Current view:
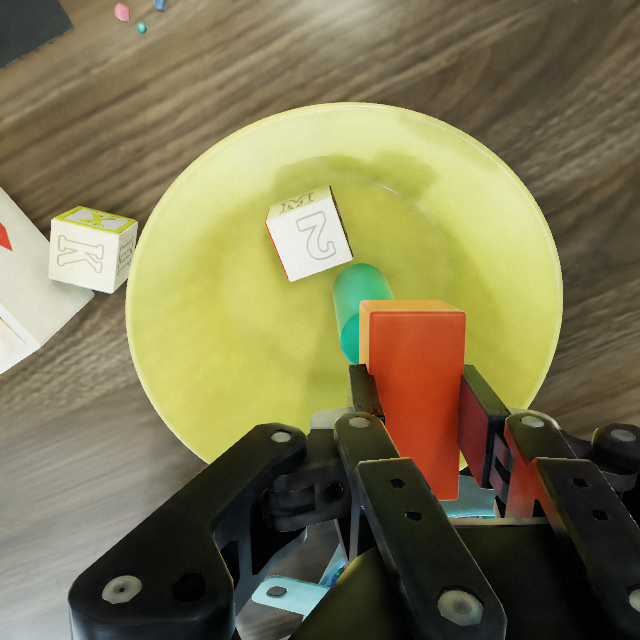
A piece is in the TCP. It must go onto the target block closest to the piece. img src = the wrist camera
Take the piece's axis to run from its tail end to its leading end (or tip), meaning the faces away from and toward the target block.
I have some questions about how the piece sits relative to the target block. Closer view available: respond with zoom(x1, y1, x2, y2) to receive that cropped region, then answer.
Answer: zoom(260, 260, 480, 480)
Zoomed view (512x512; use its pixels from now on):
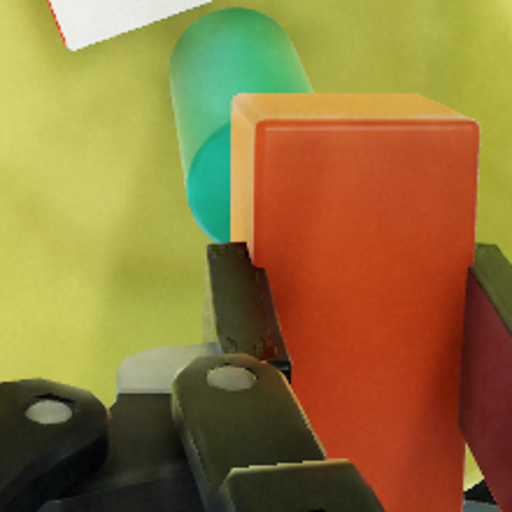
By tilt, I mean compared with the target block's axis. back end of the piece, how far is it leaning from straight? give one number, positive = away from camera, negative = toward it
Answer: -13.9°
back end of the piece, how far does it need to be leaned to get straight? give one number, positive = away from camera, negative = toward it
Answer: +13.9°
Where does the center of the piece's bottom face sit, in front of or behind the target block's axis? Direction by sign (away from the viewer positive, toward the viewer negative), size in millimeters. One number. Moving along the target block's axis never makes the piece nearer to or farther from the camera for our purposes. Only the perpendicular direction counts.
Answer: 3.1
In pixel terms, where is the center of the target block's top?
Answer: [267, 187]
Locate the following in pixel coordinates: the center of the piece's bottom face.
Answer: [322, 285]
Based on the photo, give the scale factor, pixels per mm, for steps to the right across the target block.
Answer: 5.7
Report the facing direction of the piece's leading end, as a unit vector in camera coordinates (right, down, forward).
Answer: [-0.02, -0.15, 0.99]
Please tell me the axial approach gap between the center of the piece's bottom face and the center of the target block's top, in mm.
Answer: 31.3
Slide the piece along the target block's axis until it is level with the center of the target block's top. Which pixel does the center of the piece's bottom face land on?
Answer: [292, 196]
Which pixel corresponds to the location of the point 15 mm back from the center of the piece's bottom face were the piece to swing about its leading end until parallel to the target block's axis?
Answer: [339, 339]
